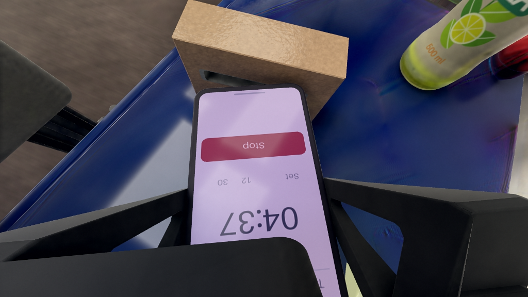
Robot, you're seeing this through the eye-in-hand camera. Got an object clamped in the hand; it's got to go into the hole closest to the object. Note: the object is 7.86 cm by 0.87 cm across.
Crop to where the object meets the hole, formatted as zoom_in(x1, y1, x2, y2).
zoom_in(150, 10, 410, 270)
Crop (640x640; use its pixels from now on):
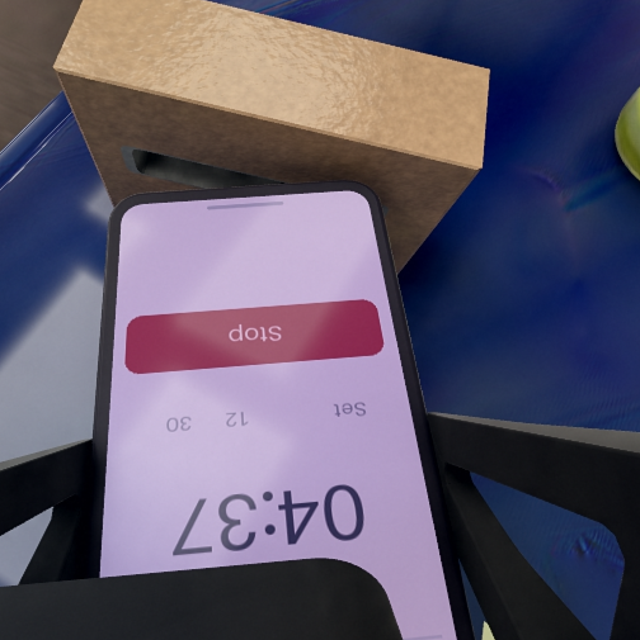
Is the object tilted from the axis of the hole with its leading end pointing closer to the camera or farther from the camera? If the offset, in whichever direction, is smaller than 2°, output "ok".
farther
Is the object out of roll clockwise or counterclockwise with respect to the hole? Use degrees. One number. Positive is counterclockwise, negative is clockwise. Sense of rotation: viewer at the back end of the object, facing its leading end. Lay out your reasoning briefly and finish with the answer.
Across its leading end, its midline runs from (129,200) to (359,185)
Matched to the hole, that would run from (126,192) to (356,193)
So it's rolled about 6° counterclockwise
Answer: +6
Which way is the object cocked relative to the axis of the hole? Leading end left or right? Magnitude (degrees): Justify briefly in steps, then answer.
Leading end at (245,193)
50 mm back along its center line: (256,345)
If it were straight, that would be at (204,349)
The difference has a component of 47.7 px right
At about 3.82 px/mm, that's 47.7 / 3.82 = 12.5 mm
Its back end leans asin(12.5 / 50) = 14° that way, so its leading end points left
Answer: left, 14°
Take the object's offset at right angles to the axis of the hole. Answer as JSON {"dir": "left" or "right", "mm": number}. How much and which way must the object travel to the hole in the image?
{"dir": "right", "mm": 2.7}
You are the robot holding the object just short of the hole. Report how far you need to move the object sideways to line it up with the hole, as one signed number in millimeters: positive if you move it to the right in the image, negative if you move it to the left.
+2.7 mm
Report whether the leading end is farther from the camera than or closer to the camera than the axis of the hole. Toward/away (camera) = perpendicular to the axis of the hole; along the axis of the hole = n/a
closer
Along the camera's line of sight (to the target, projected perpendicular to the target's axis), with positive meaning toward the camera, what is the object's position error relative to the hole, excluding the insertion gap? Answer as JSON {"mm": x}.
{"mm": 14.3}
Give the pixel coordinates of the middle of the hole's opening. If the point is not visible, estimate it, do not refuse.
(255,188)
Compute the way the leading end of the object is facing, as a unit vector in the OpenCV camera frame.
[-0.09, -0.91, 0.40]
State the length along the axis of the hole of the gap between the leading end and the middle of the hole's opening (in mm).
12.5 mm
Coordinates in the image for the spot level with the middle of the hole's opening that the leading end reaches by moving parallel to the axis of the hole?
(253,159)
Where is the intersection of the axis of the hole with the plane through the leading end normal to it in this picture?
(247,219)
